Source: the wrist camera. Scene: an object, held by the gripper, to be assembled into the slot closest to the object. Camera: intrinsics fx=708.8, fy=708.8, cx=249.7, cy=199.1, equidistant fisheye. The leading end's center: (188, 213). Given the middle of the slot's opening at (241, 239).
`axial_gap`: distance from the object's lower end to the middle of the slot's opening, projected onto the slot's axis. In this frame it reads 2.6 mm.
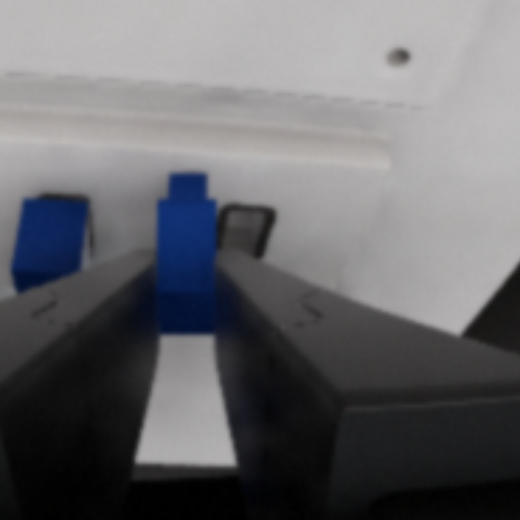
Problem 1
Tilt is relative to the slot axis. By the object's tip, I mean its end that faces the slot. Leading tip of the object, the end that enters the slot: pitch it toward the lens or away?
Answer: Toward the lens
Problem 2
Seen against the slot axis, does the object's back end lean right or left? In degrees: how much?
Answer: 0 degrees
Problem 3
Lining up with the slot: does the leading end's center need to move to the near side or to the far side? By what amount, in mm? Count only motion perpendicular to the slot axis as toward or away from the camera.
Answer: far side, 13 mm
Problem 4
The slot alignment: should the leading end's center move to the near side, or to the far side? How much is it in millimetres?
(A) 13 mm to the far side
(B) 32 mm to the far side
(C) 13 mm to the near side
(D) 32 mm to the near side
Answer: A
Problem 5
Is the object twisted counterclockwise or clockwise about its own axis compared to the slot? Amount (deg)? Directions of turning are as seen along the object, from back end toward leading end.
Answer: counterclockwise, 6 degrees
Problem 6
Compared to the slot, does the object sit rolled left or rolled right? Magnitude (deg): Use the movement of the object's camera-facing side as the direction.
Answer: left, 6 degrees
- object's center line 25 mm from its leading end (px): (186, 308)
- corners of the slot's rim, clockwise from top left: (229, 209), (267, 212), (251, 266), (217, 264)
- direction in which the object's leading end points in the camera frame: [-0.05, -0.59, 0.81]
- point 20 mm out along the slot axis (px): (245, 326)
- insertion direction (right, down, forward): [-0.04, -0.79, 0.62]
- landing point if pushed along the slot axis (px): (188, 202)
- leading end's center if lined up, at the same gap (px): (241, 250)
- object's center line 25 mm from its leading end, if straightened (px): (187, 332)
